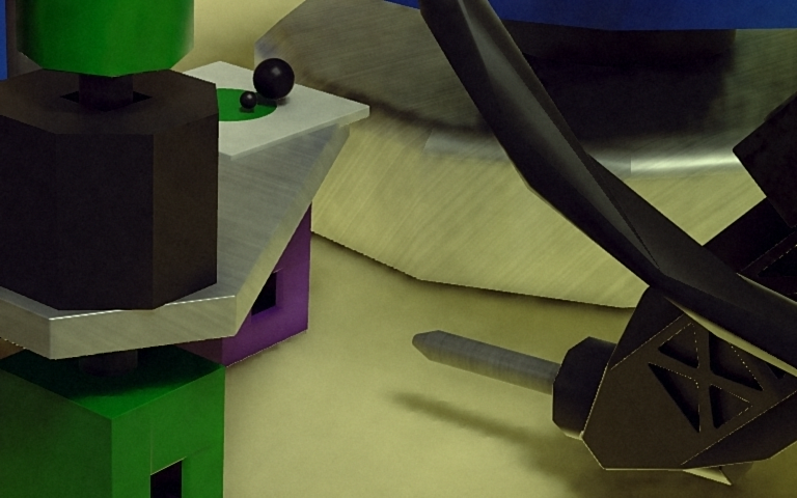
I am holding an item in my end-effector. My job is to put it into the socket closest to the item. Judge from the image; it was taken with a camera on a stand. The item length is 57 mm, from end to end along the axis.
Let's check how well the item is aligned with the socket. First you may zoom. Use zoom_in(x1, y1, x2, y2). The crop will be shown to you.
zoom_in(130, 0, 620, 490)
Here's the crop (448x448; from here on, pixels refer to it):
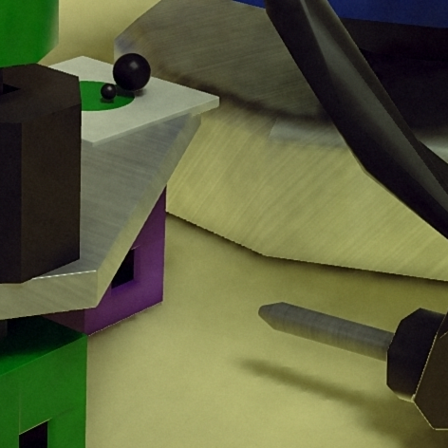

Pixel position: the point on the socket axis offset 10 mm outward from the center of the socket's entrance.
(166, 285)

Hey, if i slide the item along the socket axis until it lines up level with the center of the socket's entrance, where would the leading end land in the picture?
(116, 256)

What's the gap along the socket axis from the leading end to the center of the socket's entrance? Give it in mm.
33.1 mm

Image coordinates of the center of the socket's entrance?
(125, 270)

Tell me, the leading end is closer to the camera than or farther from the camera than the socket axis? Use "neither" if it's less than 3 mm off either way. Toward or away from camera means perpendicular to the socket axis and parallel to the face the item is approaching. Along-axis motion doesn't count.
Closer

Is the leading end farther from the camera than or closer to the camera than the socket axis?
Closer

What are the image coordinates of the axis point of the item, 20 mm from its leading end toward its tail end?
(359, 338)

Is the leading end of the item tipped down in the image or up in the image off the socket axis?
Down

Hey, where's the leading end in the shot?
(260, 310)
